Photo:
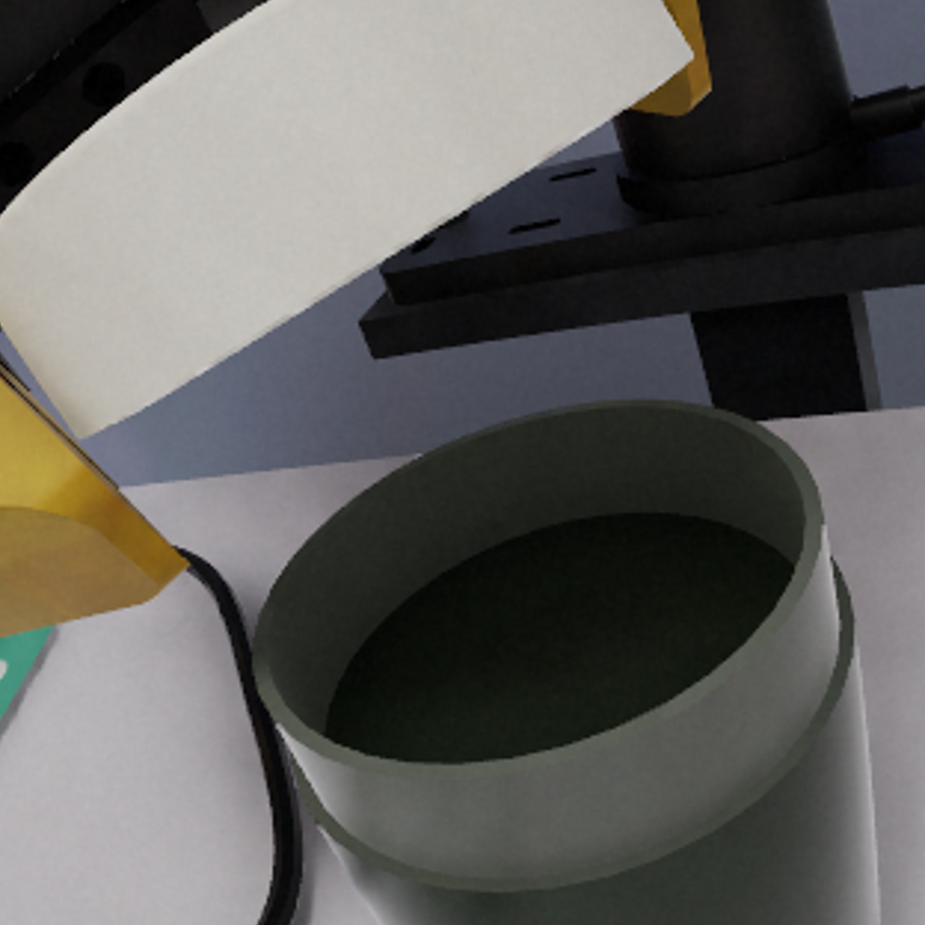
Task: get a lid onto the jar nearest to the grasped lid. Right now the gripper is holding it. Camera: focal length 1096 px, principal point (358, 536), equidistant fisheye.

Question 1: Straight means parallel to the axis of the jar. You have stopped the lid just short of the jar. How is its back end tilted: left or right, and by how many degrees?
Left, 11°
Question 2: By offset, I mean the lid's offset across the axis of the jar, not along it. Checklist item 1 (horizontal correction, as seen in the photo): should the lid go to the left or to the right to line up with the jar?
Right
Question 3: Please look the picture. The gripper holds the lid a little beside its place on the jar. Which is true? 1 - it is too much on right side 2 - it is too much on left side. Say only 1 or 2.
2
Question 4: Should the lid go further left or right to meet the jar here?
right
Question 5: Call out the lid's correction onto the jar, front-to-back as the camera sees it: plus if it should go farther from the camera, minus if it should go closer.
-7 mm
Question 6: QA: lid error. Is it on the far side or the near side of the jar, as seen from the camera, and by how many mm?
Far side, 7 mm
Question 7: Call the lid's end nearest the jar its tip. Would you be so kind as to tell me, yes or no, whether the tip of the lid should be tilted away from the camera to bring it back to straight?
Yes
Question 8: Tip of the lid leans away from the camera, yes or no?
No
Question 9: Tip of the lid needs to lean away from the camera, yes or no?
Yes
